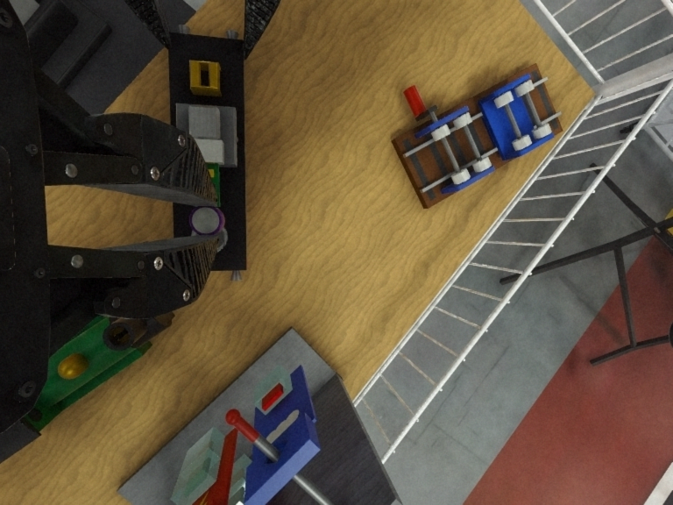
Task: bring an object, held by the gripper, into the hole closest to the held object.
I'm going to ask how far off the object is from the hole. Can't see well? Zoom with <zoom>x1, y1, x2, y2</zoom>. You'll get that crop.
<zoom>170, 170, 270, 270</zoom>
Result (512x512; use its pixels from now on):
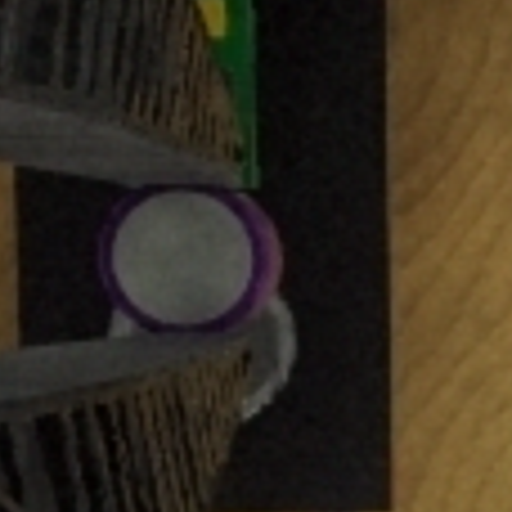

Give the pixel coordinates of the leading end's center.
[201, 259]

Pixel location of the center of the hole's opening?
[200, 342]

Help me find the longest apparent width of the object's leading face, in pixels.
164 px

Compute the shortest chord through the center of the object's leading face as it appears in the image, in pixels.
155 px

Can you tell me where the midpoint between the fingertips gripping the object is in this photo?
[202, 258]

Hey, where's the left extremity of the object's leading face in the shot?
[119, 258]

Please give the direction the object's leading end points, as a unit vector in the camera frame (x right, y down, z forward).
[-0.16, -0.08, 0.98]

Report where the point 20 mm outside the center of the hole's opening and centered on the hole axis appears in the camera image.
[174, 347]

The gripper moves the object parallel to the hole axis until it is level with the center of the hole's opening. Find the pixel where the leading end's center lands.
[238, 262]

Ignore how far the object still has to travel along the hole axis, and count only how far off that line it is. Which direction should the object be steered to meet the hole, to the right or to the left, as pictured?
It should be steered to the left.

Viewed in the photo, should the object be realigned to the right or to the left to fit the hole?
Left

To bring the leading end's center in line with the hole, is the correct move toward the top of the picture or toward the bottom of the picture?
down

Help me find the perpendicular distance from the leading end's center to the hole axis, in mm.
12 mm
